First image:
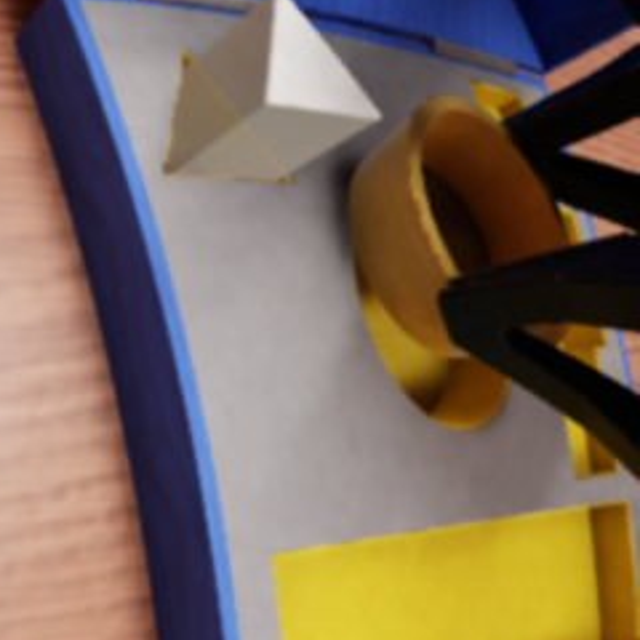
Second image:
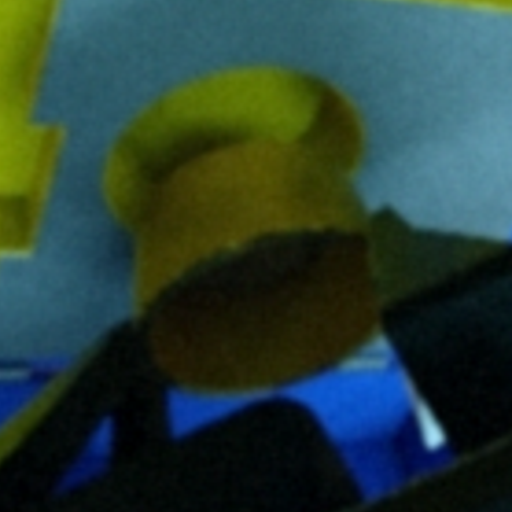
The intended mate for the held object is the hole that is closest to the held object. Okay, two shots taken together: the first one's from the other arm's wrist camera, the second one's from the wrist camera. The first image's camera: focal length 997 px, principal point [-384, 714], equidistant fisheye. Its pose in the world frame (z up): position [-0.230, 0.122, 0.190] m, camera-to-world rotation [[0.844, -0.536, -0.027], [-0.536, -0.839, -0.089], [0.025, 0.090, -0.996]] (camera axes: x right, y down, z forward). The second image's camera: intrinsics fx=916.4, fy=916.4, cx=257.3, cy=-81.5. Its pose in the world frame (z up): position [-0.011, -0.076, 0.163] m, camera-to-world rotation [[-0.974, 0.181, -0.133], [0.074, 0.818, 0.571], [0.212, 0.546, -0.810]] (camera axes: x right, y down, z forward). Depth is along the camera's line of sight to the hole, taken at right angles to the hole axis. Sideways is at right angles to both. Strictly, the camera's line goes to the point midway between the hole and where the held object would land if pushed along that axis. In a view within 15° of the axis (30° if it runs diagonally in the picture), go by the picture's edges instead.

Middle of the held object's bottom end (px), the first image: [424, 253]
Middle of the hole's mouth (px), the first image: [440, 305]
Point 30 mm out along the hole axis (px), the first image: [531, 275]
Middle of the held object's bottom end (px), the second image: [246, 215]
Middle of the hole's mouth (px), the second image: [238, 168]
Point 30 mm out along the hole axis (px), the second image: [268, 285]
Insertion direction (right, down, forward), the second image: [-0.21, -0.55, 0.81]
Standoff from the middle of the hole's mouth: 3.1 mm
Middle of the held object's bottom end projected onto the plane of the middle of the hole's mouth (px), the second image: [243, 204]
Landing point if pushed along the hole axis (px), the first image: [415, 256]

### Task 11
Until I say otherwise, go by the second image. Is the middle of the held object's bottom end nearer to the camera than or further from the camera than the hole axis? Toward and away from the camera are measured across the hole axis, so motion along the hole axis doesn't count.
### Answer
Further

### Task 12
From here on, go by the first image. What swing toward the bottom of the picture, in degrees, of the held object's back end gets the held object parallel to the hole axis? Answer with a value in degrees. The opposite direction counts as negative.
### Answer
1

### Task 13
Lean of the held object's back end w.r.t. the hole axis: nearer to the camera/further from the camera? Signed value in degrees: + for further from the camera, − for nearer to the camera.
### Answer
-1
